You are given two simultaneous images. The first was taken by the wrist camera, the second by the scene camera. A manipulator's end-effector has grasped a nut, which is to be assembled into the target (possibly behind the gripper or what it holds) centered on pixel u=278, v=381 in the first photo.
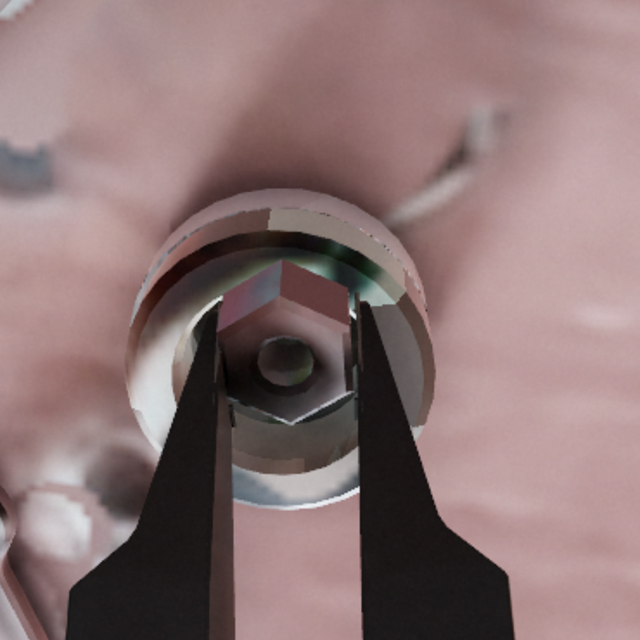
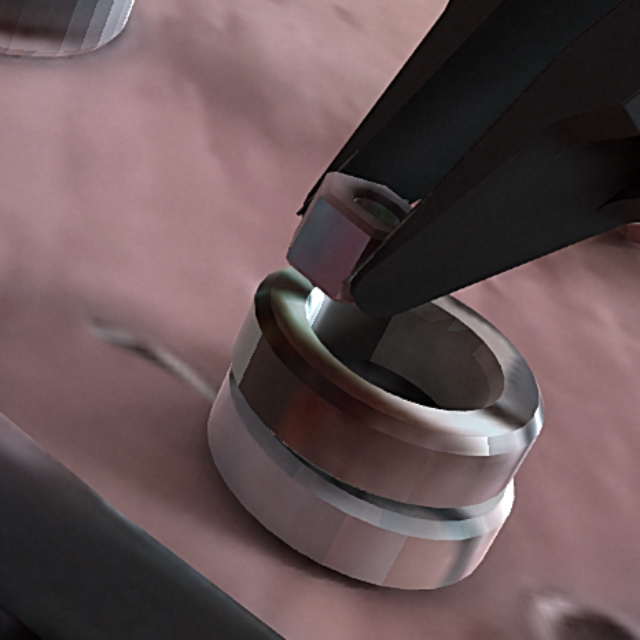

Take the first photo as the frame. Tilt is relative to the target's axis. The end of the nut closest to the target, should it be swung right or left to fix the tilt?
It should be swung right.
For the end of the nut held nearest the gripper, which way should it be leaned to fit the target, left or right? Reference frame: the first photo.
left
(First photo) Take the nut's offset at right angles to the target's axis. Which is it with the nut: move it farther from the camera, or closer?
Move it farther from the camera, 11 mm.
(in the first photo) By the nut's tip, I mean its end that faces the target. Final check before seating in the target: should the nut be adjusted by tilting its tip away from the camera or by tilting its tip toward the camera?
It should be adjusted by tilting its tip 5.3° away from the camera.
